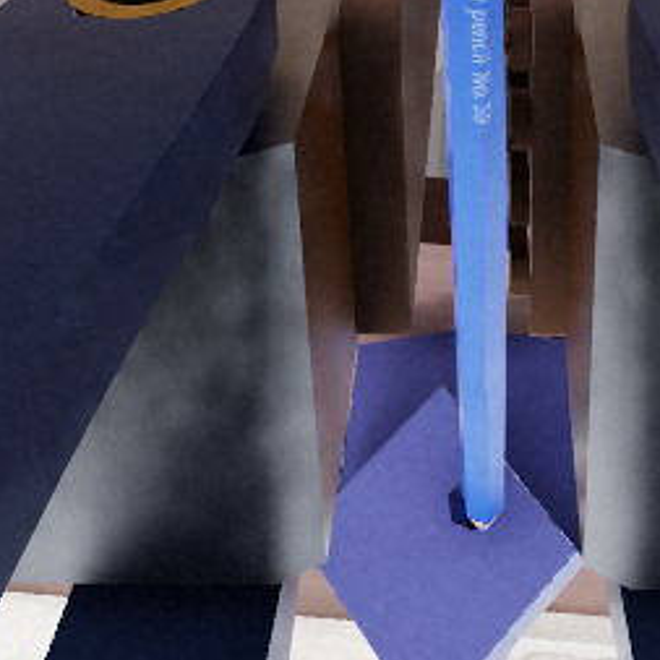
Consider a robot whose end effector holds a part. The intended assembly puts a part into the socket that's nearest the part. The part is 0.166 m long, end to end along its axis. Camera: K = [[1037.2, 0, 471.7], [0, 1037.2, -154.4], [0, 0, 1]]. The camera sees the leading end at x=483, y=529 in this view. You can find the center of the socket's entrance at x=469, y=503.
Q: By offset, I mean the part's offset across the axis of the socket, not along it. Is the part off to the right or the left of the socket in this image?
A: The right
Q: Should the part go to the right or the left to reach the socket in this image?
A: The left
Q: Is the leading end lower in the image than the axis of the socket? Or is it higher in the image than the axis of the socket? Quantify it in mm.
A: 4.1 mm lower
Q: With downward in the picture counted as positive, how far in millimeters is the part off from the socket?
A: +4.1 mm
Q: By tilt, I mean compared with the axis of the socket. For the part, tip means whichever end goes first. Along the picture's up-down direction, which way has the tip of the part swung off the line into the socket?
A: Downward
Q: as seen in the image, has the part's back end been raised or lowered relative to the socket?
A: it's been raised.
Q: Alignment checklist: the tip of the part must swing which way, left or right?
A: right
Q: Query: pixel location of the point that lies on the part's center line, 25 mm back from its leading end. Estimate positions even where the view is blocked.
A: x=482, y=468
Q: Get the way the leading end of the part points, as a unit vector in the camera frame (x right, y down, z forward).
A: [0.01, 0.80, 0.60]
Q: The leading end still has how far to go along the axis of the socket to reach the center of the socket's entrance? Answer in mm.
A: Can't tell exactly when looking along the axis: about 0 to 4 mm. A look from the side would help.
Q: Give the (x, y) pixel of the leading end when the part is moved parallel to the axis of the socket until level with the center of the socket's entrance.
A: x=484, y=529
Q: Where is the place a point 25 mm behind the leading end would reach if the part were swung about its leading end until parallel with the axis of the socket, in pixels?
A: x=462, y=515
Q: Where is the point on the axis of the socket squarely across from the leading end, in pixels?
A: x=468, y=503
